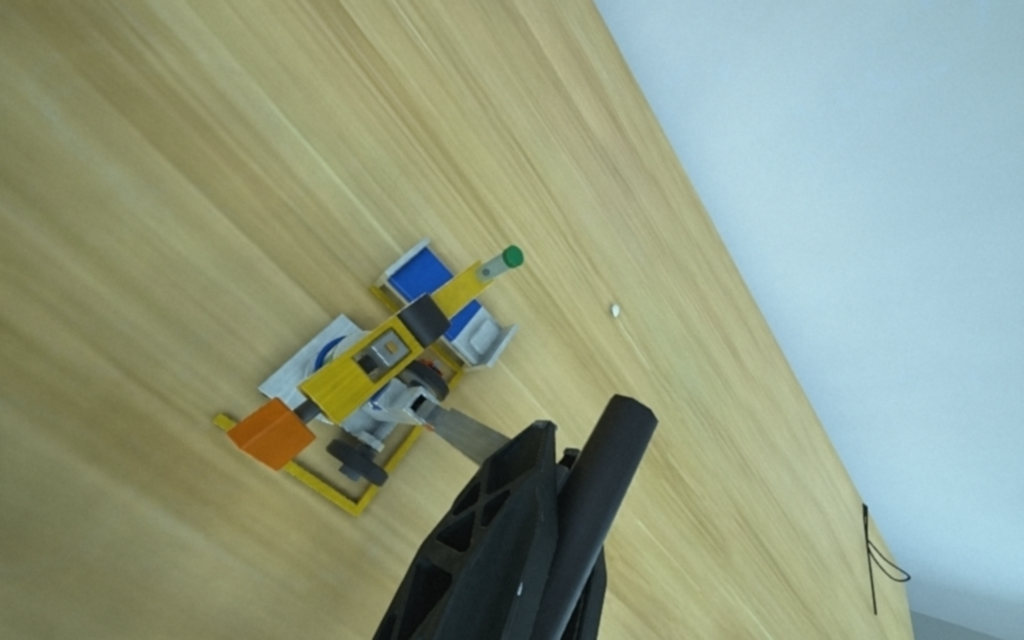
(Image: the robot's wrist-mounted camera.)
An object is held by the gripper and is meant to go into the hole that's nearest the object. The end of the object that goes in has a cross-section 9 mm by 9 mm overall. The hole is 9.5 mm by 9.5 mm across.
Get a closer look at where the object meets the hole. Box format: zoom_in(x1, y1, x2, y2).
zoom_in(360, 360, 460, 460)
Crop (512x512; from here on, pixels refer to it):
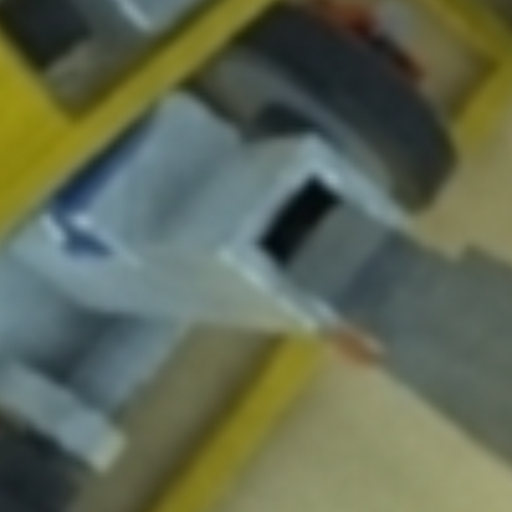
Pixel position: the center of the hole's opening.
(320, 234)
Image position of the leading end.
(331, 254)
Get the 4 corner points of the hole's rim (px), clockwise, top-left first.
(315, 164), (385, 224), (325, 306), (251, 246)
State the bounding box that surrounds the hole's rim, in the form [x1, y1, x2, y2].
[251, 164, 385, 306]
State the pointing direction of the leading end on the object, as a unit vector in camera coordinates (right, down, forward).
[-0.60, -0.01, 0.80]
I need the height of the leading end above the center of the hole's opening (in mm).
11.3
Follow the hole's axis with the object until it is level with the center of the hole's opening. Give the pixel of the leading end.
(290, 254)
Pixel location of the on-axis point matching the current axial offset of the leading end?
(362, 234)
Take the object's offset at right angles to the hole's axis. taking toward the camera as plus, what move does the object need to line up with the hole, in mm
-3.0 mm
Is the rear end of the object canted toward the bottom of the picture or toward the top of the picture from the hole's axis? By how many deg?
13° down
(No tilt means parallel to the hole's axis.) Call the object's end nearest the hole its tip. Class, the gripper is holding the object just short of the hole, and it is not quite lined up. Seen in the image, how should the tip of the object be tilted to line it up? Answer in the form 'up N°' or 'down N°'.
down 13°
